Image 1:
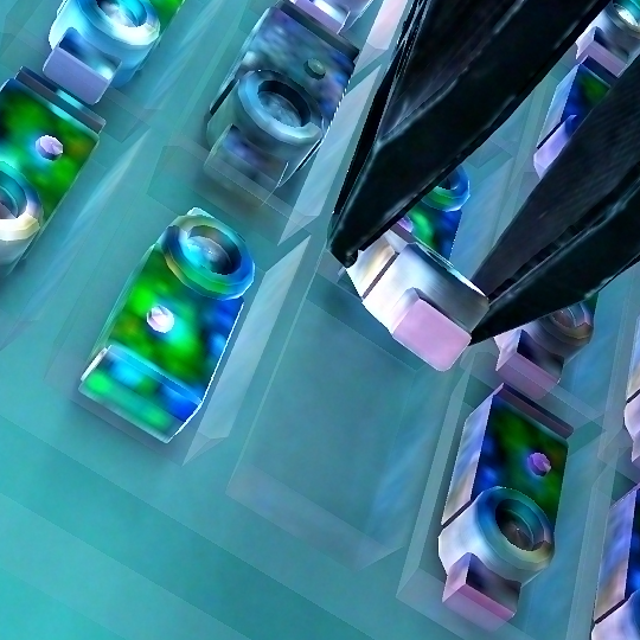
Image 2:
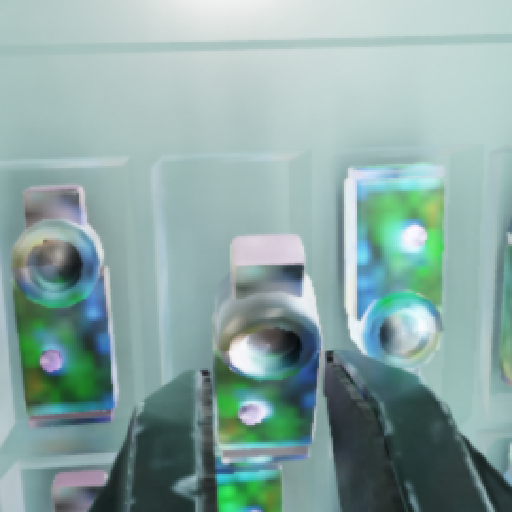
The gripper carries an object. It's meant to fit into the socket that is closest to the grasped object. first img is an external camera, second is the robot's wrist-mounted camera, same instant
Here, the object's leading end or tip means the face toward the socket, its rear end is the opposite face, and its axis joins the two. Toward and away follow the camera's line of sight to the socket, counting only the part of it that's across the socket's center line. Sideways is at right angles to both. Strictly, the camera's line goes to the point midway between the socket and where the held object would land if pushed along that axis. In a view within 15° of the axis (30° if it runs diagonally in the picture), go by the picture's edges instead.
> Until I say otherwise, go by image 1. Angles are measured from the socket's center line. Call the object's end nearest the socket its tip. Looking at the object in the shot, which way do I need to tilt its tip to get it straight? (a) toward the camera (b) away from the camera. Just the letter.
b
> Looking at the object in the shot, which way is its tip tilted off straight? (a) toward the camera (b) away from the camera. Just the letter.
a
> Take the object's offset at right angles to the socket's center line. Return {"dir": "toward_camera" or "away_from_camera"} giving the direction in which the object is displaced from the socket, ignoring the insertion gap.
{"dir": "away_from_camera"}
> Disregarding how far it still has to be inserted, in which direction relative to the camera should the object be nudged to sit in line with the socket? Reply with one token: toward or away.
toward
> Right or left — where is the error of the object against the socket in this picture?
Left
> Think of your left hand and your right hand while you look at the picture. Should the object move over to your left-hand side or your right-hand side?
It should move over to the right-hand side.
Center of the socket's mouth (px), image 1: (361, 391)
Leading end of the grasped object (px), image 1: (395, 319)
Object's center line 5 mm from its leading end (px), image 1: (421, 286)
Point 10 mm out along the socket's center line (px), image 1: (407, 343)
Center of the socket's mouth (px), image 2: (235, 301)
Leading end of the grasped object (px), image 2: (263, 333)
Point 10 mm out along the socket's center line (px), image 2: (243, 318)
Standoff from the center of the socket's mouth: 10.4 mm
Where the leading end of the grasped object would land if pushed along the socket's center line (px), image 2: (253, 315)
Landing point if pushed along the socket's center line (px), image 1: (349, 370)
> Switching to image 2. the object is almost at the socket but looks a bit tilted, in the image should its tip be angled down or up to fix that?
its tip should be angled down.
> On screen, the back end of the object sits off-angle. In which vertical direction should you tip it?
Up
